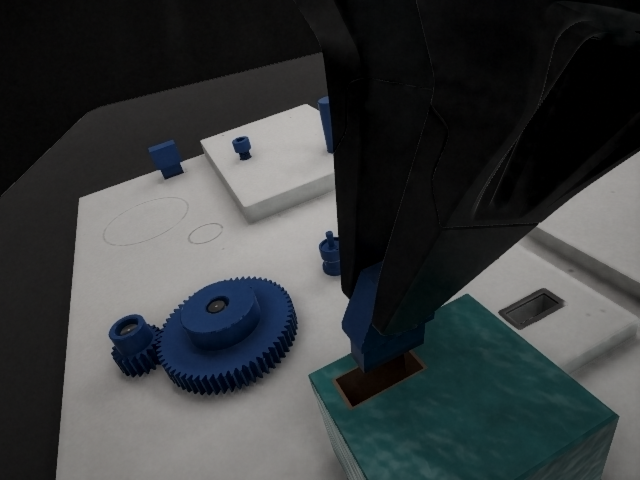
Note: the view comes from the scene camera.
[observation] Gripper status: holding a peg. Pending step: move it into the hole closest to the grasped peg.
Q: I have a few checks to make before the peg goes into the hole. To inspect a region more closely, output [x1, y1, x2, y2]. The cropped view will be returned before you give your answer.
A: [250, 250, 480, 480]
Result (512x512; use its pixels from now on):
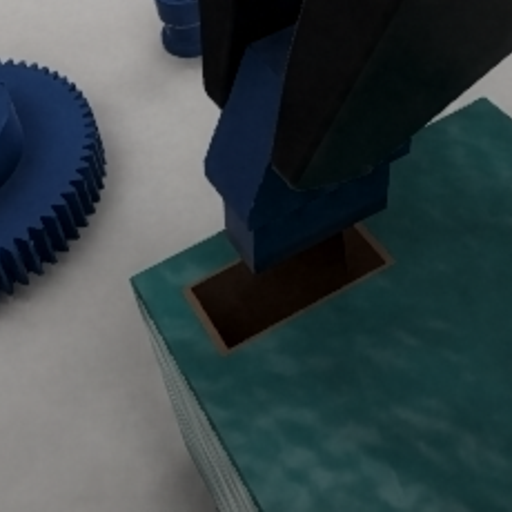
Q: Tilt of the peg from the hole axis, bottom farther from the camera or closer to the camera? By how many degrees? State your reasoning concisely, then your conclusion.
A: Bottom at [306, 221]
10 mm back along its center line: [307, 162]
If it were straight, that would be at [296, 162]
The difference has a component of 1.9 px closer to the camera
At about 6.58 px/mm, that's 1.9 / 6.58 = 0.3 mm
Its upper end leans asin(0.3 / 10) = 2° that way, so its bottom points farther from the camera
=> farther, 2°
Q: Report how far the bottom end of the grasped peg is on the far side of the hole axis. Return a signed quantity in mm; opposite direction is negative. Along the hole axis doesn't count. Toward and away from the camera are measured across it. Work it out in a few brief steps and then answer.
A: Bottom at [306, 221], hole at [287, 275]
Gap along the axis ≈ 9.7 mm
Pushed straight in, it lands at [315, 274]
Its miss has a component of 3.4 px closer to the camera
Scale that way ≈ 6.7 px/mm
Offset = 3.4 / 6.7 = 0.5 mm
=> -0.5
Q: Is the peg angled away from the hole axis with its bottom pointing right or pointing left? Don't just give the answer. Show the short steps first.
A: Bottom at [306, 221]
10 mm back along its center line: [307, 162]
If it were straight, that would be at [296, 162]
The difference has a component of 10.7 px right
At about 9.01 px/mm, that's 10.7 / 9.01 = 1.2 mm
Its upper end leans asin(1.2 / 10) = 7° that way, so its bottom points left
=> left
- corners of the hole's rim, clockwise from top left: [189, 287], [339, 209], [386, 263], [228, 349]
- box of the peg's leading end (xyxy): [225, 172, 387, 275]
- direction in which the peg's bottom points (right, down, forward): [0.08, 0.80, 0.59]
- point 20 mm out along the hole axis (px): [264, 162]
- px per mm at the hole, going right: 8.1
